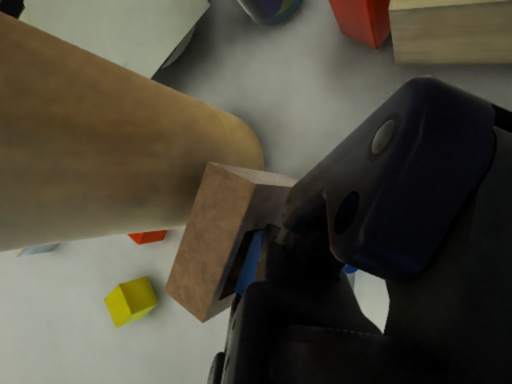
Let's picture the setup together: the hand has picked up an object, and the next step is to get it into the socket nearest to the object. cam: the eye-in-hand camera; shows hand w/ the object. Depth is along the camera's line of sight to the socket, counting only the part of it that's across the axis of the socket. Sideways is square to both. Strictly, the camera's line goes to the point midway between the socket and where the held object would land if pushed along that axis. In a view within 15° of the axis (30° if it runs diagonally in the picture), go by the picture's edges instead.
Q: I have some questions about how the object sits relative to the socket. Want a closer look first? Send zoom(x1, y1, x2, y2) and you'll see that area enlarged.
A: zoom(130, 180, 310, 360)
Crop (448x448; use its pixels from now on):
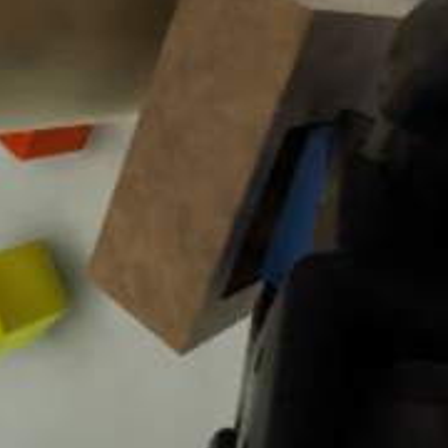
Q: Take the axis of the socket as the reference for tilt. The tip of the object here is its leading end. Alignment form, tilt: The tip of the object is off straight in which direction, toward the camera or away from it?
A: The tip is off straight by 3° away from the camera.
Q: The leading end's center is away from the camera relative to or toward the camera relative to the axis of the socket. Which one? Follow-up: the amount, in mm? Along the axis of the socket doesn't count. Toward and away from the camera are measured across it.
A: Away, 2 mm
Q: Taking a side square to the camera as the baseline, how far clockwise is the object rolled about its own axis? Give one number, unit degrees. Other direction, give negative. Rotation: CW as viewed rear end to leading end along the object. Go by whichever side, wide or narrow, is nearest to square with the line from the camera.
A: -30
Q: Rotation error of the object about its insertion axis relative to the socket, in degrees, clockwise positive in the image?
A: -4
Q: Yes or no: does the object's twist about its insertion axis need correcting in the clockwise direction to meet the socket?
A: Yes
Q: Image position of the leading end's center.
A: [305, 194]
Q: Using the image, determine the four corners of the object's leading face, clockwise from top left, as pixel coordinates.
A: [307, 128], [354, 115], [303, 251], [254, 276]
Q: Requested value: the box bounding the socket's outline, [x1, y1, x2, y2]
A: [219, 118, 338, 304]
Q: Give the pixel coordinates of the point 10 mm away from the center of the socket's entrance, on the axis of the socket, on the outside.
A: [322, 233]
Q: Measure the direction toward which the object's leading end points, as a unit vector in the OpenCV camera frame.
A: [-0.77, -0.40, 0.50]
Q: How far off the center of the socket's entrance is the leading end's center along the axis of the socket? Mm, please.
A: 2 mm
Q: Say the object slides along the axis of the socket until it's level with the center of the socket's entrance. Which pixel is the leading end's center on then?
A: [296, 188]
